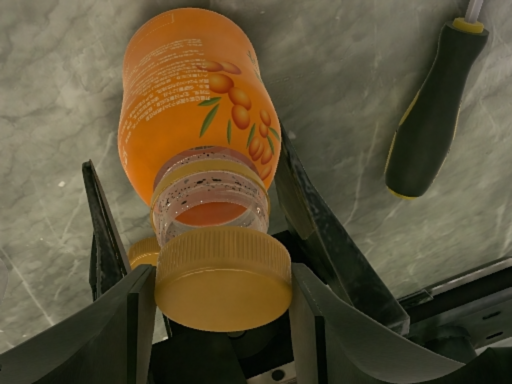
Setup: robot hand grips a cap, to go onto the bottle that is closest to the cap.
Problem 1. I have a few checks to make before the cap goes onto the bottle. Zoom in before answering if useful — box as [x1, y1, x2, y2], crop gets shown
[130, 140, 330, 340]
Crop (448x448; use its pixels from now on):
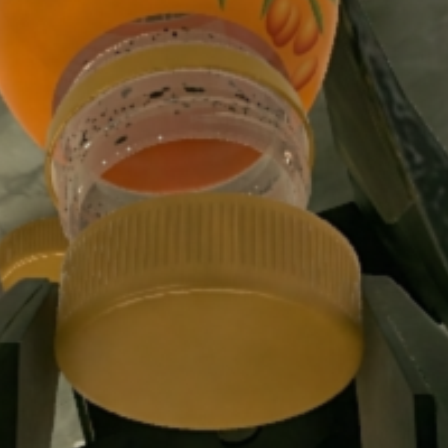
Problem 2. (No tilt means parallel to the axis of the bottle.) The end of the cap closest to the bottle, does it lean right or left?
It leans right.
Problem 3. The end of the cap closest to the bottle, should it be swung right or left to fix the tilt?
It should be swung left.
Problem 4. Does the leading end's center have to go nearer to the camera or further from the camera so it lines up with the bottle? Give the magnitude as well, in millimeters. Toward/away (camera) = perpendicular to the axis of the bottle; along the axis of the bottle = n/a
Nearer, 0.6 mm
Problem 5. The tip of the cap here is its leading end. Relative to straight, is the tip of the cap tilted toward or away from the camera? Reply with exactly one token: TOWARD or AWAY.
TOWARD
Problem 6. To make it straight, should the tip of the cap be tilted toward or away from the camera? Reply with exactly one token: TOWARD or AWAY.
AWAY
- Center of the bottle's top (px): [189, 219]
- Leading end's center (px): [211, 280]
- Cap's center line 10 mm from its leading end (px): [210, 346]
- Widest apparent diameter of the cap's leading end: 298 px
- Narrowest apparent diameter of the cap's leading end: 162 px
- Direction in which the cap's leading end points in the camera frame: [-0.03, -0.75, 0.66]
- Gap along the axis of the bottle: 11.2 mm
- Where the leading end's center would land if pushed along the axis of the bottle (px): [202, 220]
